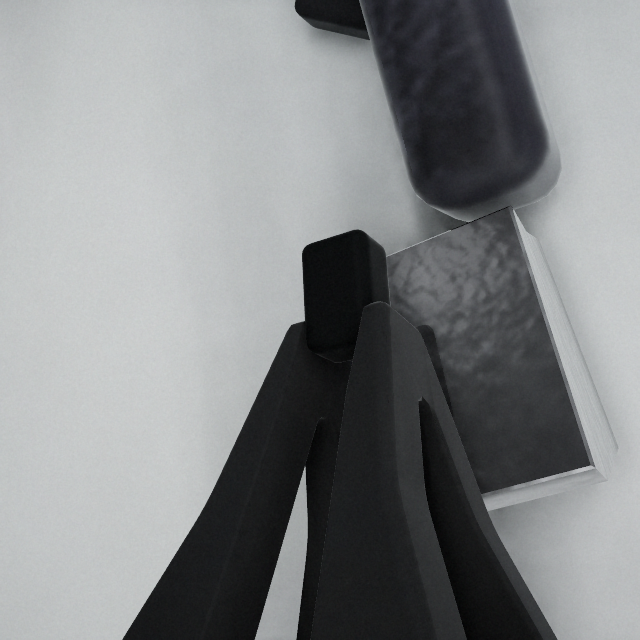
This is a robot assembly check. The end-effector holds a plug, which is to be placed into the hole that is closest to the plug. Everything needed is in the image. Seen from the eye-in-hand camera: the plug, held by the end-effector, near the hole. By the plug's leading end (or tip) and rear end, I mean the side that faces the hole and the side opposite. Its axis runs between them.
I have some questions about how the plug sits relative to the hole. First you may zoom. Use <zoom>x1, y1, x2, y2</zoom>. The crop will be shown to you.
<zoom>190, 190, 540, 540</zoom>
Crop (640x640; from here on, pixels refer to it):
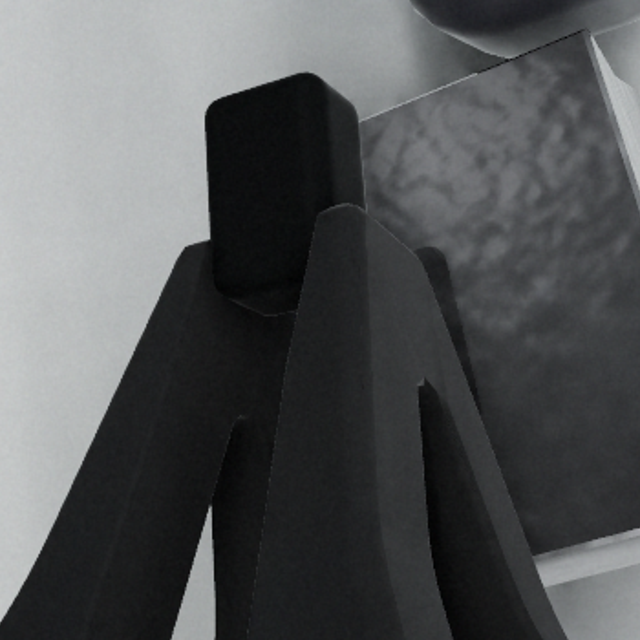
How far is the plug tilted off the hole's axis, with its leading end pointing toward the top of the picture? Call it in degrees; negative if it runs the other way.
4
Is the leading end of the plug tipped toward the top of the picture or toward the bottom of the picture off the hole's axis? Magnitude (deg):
4° up
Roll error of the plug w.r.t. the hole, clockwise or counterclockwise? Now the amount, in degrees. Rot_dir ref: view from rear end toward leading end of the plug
8° clockwise
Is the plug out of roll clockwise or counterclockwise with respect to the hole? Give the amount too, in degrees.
8° clockwise
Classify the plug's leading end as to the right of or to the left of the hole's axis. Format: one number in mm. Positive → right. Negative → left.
4.0
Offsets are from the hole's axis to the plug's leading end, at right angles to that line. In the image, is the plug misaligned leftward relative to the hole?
No
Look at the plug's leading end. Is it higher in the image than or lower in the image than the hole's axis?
Higher
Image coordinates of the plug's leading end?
x=313, y=212
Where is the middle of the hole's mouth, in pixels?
x=399, y=350
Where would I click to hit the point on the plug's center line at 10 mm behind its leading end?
x=259, y=178
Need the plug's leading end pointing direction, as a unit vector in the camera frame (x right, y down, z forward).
[0.51, 0.28, 0.82]
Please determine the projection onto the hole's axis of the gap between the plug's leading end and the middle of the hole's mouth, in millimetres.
29.7
